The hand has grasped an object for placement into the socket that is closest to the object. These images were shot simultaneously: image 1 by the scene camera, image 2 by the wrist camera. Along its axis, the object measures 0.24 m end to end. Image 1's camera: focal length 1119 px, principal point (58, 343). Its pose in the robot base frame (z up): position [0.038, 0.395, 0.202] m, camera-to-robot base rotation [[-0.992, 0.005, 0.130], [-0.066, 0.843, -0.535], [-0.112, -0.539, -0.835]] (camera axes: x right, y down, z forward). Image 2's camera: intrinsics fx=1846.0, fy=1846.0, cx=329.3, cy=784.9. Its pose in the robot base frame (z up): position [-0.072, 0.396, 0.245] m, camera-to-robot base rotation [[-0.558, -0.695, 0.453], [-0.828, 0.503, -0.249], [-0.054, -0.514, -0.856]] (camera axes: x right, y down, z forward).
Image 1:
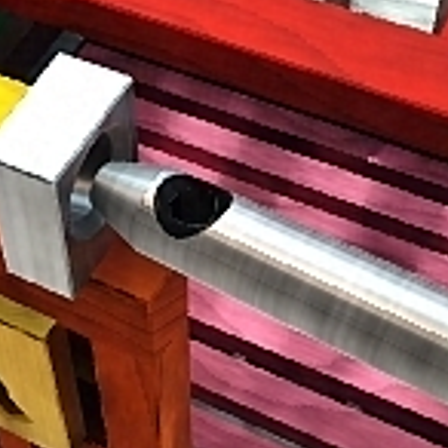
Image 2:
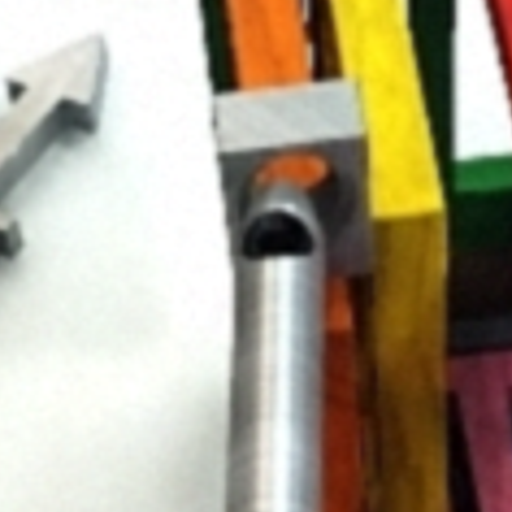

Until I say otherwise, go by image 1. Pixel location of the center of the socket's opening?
(100, 181)
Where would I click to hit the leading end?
(102, 184)
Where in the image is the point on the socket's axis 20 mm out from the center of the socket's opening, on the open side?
(301, 259)
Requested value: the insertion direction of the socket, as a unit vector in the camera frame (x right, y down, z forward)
[-0.85, -0.38, 0.37]
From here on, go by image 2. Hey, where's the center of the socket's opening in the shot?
(297, 201)
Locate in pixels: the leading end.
(281, 196)
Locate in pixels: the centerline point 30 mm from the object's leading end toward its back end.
(275, 428)
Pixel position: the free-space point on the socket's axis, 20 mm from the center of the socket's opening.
(319, 353)
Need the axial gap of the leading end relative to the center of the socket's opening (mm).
1 mm
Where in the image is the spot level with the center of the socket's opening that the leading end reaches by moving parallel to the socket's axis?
(280, 187)
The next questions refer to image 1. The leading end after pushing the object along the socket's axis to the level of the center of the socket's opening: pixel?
(90, 179)
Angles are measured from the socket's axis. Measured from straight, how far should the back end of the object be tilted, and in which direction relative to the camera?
6°, away from the camera
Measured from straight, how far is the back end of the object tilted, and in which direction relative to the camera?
6°, toward the camera
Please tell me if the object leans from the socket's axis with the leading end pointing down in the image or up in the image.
Up
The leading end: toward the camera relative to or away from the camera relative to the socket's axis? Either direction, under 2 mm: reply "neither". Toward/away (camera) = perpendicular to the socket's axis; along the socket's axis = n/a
Toward
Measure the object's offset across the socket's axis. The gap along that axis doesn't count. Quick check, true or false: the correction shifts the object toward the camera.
False
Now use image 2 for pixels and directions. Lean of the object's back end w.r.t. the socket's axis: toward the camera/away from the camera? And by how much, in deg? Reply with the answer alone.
Toward, 3 deg
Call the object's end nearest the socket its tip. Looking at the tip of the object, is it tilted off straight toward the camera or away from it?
Away
